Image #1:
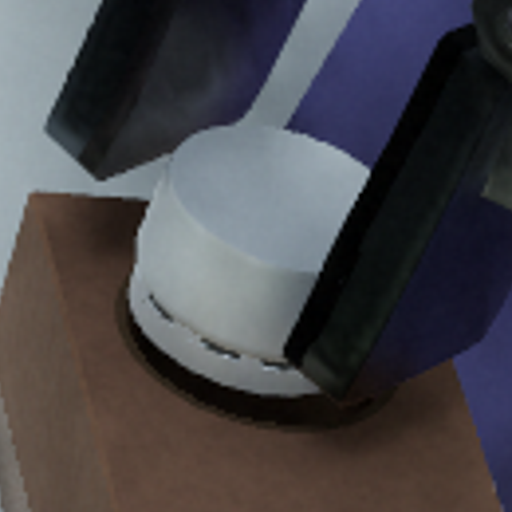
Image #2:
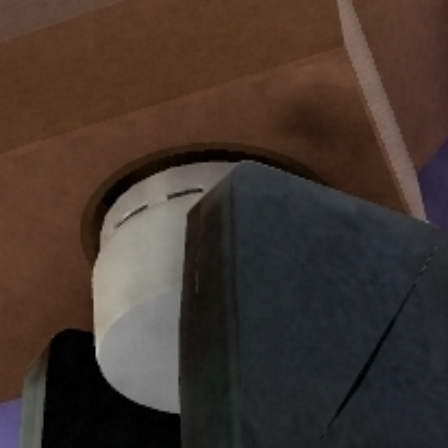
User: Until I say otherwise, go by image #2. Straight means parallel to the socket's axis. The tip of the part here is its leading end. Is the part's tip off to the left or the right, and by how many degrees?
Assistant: The left, 2°
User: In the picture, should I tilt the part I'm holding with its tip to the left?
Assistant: No
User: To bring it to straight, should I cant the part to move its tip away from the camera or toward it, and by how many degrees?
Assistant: Tip away from the camera, 2°
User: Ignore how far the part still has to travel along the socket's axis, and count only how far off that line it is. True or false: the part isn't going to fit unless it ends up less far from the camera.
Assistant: False
